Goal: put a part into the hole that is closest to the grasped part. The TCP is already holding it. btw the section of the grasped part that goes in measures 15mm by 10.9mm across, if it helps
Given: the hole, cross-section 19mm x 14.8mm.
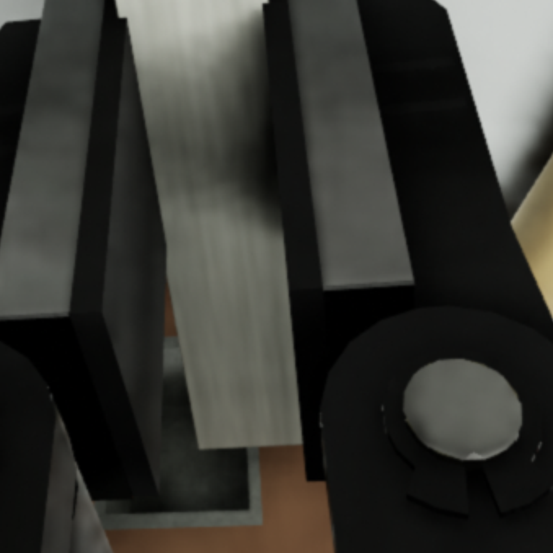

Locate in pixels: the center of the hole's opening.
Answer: x=177, y=425
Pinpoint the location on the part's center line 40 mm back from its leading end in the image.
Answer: x=206, y=54
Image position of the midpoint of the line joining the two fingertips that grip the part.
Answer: x=209, y=43
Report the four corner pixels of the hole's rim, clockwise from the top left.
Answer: x=114, y=351, x=242, y=344, x=249, y=510, x=105, y=514
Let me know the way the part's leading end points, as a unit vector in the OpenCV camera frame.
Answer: [0.16, 0.83, 0.54]
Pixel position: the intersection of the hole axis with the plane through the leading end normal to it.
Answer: x=170, y=402
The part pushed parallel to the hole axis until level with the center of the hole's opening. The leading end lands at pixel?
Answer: x=256, y=413
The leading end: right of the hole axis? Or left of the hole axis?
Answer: Right
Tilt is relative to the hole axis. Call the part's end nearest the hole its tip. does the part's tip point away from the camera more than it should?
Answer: no
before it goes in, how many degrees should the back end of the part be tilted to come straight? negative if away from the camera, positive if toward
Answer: +13°
